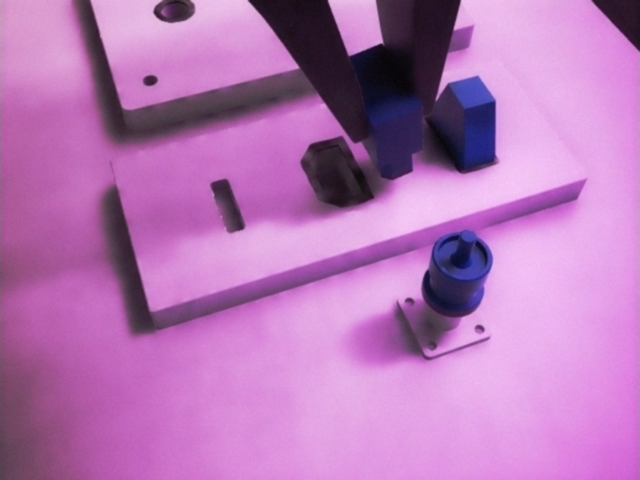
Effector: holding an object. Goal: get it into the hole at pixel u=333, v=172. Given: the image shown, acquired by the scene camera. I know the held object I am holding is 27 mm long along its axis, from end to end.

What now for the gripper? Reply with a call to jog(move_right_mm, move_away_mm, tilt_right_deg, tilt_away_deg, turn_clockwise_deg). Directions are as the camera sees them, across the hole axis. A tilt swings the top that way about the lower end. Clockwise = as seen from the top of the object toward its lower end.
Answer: jog(-12.8, -2.8, 8, 7, 0)

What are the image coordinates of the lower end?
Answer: (385, 153)

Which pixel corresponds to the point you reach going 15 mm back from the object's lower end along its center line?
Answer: (381, 116)

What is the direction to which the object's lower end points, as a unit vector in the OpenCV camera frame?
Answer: [0.14, 0.48, 0.87]

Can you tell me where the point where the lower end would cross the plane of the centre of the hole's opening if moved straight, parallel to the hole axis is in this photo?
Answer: (383, 168)
